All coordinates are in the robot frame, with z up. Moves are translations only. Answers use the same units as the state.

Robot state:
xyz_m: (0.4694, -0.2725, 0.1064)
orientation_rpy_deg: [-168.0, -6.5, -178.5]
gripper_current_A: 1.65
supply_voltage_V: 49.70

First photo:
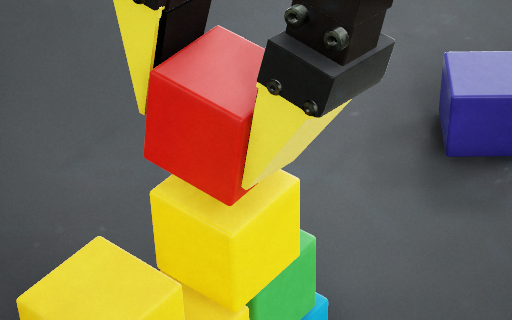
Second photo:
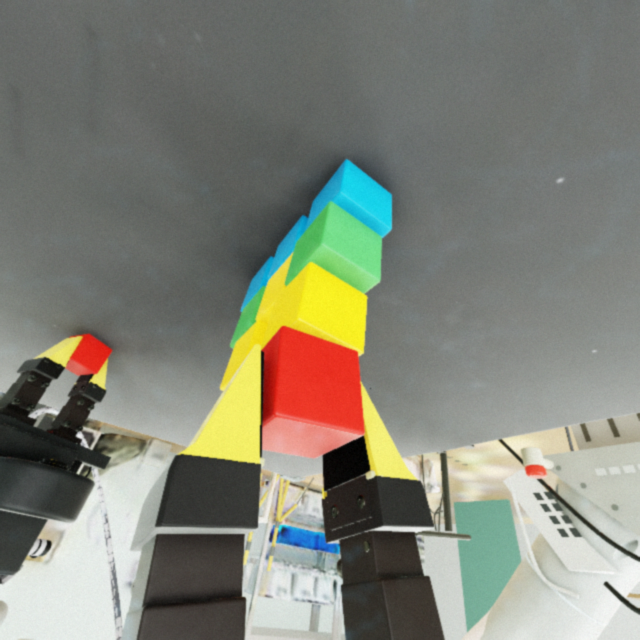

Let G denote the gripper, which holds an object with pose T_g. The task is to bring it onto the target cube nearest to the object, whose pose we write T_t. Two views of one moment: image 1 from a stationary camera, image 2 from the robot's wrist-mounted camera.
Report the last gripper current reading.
1.65 A

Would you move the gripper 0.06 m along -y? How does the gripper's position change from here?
(0.0000, -0.0600, 0.0000)

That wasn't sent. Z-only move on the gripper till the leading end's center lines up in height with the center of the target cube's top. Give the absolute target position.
(0.4694, -0.2725, 0.1009)
